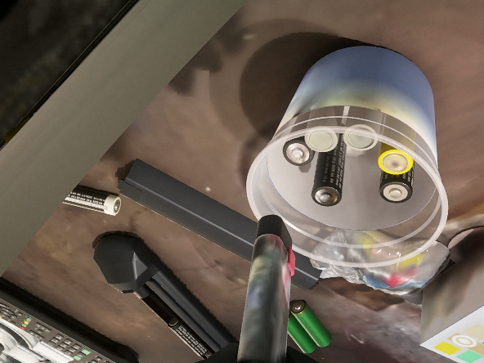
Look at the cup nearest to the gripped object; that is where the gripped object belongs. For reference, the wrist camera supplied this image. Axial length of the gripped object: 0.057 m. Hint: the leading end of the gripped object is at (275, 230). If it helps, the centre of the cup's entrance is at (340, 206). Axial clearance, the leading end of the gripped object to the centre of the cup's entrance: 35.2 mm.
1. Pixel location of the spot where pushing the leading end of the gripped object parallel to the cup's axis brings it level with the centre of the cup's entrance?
(296, 164)
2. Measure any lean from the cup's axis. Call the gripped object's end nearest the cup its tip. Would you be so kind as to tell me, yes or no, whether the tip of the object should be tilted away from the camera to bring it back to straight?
No
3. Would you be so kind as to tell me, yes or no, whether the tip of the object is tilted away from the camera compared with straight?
Yes
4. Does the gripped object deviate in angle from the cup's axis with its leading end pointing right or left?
Left
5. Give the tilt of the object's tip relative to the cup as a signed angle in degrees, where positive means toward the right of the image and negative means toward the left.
-9°
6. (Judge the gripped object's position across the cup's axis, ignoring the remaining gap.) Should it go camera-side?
No.
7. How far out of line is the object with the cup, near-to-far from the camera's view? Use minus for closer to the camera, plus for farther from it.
-17.5 mm
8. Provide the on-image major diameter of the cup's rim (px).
192 px
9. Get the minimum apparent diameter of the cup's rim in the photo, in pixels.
128 px
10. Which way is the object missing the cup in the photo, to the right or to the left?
It's missing it to the left.
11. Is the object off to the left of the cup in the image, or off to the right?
It's off to the left.
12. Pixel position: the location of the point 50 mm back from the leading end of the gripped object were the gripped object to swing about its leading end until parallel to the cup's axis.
(234, 361)
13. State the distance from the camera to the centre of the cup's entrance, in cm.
21.7 cm
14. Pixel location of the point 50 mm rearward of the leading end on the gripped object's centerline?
(262, 355)
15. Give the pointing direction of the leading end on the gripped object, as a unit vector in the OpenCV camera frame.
[0.14, -0.63, 0.76]
